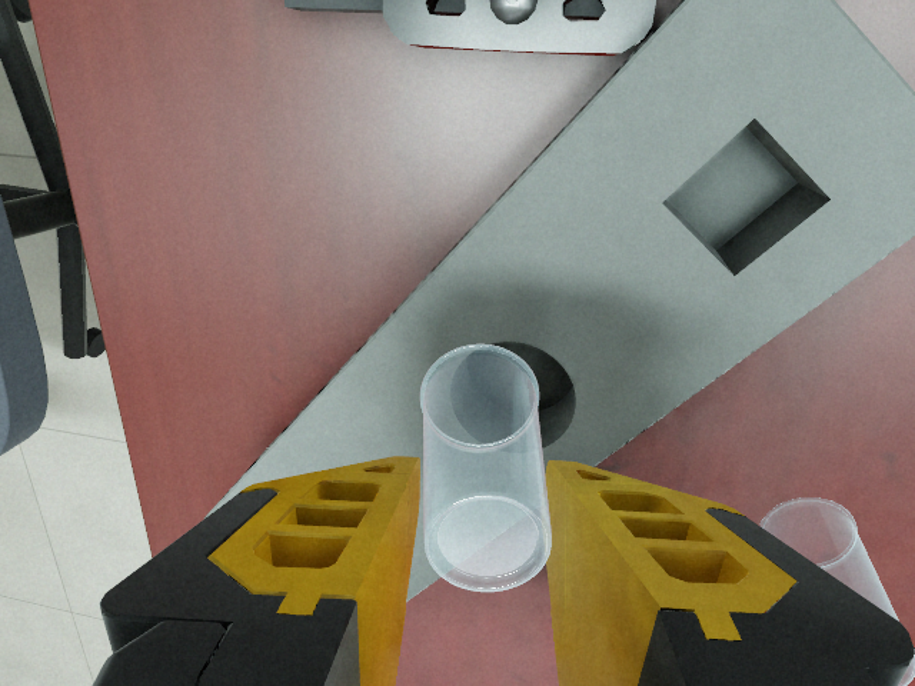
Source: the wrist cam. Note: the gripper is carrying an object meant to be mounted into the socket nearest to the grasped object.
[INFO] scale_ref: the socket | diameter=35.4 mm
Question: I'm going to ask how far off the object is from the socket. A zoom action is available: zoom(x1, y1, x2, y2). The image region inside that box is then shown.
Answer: zoom(300, 200, 670, 570)
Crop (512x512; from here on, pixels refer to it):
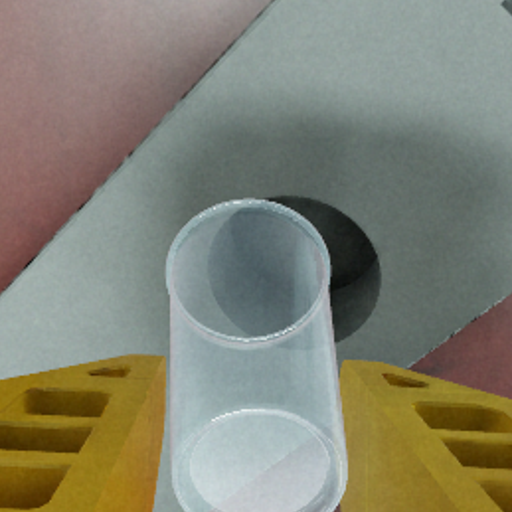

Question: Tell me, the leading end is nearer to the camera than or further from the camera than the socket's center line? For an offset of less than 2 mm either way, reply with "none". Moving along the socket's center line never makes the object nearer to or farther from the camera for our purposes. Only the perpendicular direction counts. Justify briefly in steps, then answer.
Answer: Leading end at (247, 272), socket at (292, 276)
Gap along the axis ≈ 8.8 mm
Pushed straight in, it lands at (255, 252)
Its miss has a component of 11.6 px nearer to the camera
Scale that way ≈ 4.29 px/mm
Offset = 11.6 / 4.29 = 2.7 mm
=> nearer
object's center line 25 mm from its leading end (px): (252, 347)
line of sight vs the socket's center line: 30°
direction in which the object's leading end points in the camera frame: [0.01, -0.41, 0.91]
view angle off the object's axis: 30°
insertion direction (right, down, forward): [0.21, -0.40, 0.89]
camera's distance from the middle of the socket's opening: 16.9 cm
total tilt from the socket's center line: 12°
